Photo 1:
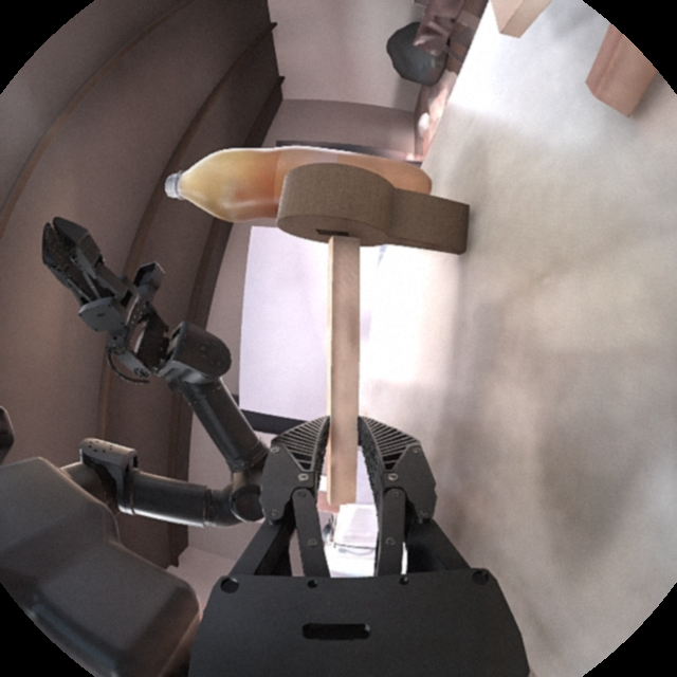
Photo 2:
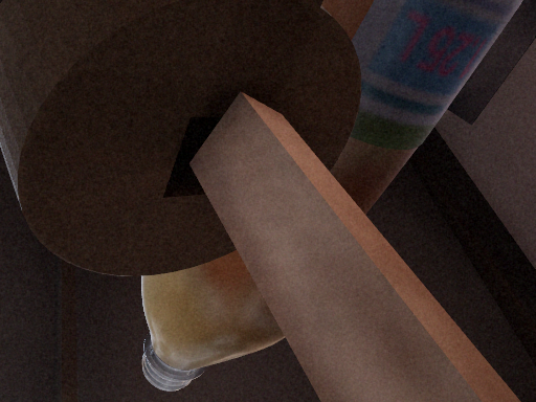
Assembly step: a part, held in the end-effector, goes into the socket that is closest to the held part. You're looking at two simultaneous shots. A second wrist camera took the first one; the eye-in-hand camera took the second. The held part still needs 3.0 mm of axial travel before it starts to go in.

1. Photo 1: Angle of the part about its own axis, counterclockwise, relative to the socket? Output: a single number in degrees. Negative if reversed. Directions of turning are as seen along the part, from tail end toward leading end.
-21
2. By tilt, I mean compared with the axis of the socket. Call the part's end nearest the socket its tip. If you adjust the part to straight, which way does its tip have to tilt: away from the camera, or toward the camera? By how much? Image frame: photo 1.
Toward the camera, 9 degrees
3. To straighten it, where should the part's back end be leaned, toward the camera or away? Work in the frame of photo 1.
It should be leaned away from the camera.
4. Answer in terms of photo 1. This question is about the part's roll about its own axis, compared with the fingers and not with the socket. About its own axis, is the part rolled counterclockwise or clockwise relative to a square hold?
clockwise
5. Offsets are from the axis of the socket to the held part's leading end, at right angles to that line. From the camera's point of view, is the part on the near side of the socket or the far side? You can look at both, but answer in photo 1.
The far side.
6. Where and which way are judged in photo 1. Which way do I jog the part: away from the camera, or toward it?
toward
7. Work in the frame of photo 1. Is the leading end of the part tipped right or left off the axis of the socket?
left
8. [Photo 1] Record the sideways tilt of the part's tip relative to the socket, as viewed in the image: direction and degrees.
Left, 7°
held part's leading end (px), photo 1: [344, 239]
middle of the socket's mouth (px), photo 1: [333, 233]
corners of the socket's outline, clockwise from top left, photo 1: [315, 228], [348, 232], [350, 237], [319, 234]
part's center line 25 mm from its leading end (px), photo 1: [343, 273]
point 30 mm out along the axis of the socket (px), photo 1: [327, 275]
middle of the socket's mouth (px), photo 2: [208, 157]
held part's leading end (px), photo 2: [235, 138]
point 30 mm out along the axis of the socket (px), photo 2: [270, 258]
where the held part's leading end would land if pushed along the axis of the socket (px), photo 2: [229, 130]
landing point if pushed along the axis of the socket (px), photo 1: [344, 235]
